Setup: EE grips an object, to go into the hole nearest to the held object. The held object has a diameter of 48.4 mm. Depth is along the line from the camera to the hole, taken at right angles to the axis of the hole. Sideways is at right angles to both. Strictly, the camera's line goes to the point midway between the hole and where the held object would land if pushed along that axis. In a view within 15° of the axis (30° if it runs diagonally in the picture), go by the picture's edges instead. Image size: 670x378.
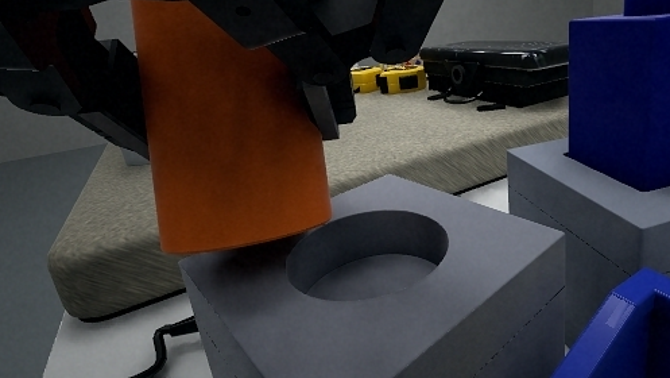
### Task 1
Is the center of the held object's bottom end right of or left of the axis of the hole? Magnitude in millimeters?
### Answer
33 mm left
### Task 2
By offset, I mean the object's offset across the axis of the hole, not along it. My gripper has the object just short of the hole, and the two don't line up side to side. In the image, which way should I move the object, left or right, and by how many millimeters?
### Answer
Right, 33 mm
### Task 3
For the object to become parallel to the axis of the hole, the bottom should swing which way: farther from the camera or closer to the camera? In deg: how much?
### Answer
17 deg farther
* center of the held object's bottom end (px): [253, 231]
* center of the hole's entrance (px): [368, 246]
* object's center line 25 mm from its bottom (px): [243, 152]
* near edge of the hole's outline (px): [389, 293]
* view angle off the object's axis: 82 deg
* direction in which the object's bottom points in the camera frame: [0.14, 0.99, -0.02]
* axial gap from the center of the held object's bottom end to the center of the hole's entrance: 11 mm
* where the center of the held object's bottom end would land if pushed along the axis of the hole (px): [261, 263]
